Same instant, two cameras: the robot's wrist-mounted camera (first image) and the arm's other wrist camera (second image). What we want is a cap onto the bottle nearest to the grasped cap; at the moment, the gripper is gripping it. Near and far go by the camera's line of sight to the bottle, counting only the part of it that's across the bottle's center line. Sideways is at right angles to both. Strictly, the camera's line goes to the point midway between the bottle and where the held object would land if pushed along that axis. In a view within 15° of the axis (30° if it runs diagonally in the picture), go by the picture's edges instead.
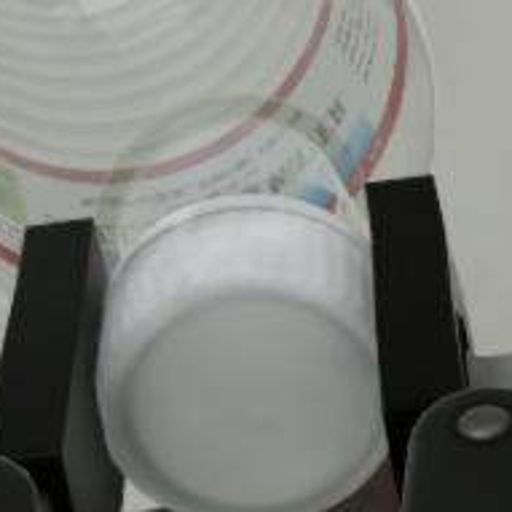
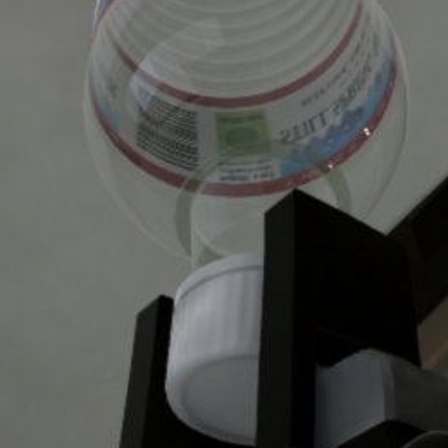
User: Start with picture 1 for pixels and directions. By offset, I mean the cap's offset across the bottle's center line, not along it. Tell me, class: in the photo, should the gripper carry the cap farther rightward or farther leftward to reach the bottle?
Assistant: It should carry it farther rightward.

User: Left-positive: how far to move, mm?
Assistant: -2.3 mm

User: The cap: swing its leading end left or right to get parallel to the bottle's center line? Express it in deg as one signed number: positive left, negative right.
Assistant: +13

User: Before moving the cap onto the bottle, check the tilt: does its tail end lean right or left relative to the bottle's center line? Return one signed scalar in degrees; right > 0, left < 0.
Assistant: -13

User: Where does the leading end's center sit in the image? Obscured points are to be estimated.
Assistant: (250, 321)

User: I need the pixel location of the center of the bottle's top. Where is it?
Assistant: (234, 228)

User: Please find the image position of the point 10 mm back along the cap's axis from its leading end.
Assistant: (249, 380)

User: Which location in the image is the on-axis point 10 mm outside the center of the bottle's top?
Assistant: (254, 272)

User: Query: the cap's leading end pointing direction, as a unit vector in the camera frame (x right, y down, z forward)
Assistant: [-0.02, -0.38, 0.92]

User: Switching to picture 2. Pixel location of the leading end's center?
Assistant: (268, 309)

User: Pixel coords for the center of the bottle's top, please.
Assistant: (264, 216)

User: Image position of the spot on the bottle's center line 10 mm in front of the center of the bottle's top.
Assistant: (270, 259)

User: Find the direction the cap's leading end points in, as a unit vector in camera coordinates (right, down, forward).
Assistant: [0.01, -0.65, 0.76]

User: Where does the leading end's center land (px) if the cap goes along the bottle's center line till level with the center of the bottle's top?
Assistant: (257, 226)

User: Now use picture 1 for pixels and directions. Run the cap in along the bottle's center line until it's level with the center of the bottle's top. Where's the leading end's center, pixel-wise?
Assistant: (213, 235)

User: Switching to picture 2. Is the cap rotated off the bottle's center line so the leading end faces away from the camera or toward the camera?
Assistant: toward

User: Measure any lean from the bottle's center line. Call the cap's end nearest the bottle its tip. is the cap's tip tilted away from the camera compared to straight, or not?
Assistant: no
